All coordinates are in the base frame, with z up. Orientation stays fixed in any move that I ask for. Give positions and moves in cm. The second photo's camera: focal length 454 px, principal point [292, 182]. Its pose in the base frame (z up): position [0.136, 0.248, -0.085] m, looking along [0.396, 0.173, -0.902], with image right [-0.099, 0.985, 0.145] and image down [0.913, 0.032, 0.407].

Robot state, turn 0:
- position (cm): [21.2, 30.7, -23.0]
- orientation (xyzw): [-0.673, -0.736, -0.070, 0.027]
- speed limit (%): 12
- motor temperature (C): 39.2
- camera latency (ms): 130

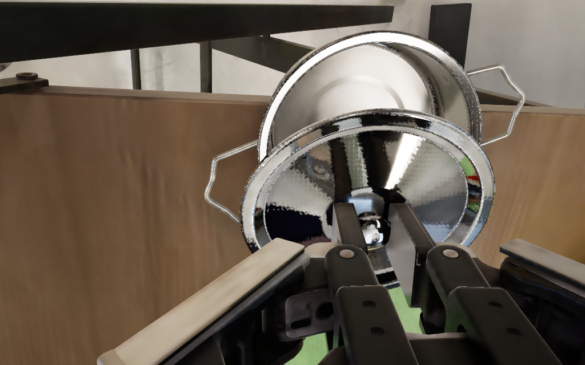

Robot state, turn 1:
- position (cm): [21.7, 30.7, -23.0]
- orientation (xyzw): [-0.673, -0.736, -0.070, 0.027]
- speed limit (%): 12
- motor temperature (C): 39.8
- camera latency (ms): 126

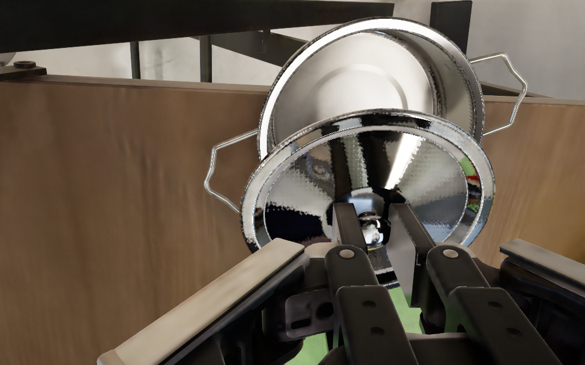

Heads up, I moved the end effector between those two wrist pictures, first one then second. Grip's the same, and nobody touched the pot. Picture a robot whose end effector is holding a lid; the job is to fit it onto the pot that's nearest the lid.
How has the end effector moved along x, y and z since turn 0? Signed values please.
[0.5, 0.0, 0.0]
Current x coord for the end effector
21.7 cm
